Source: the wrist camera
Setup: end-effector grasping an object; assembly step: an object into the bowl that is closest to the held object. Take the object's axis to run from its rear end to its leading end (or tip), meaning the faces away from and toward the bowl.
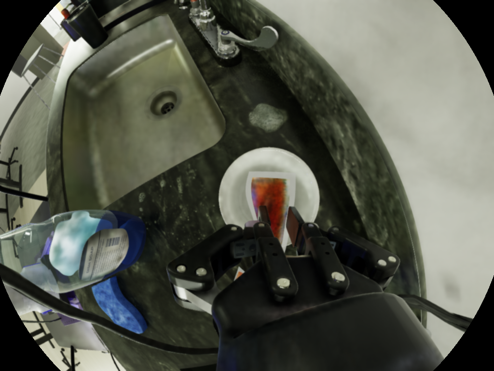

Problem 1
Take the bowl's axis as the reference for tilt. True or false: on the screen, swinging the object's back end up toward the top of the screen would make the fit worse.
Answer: False
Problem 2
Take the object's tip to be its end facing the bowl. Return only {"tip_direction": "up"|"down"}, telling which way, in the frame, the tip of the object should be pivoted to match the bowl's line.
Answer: {"tip_direction": "down"}
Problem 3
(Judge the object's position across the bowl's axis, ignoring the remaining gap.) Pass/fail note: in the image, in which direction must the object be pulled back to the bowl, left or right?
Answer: Right
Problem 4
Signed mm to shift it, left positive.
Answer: -8.5 mm
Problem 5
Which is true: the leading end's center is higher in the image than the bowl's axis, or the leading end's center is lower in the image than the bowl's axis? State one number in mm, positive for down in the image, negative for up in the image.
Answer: +24.3
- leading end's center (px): [266, 219]
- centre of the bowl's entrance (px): [271, 196]
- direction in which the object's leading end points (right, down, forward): [0.01, -0.15, 0.99]
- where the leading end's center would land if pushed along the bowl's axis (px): [263, 218]
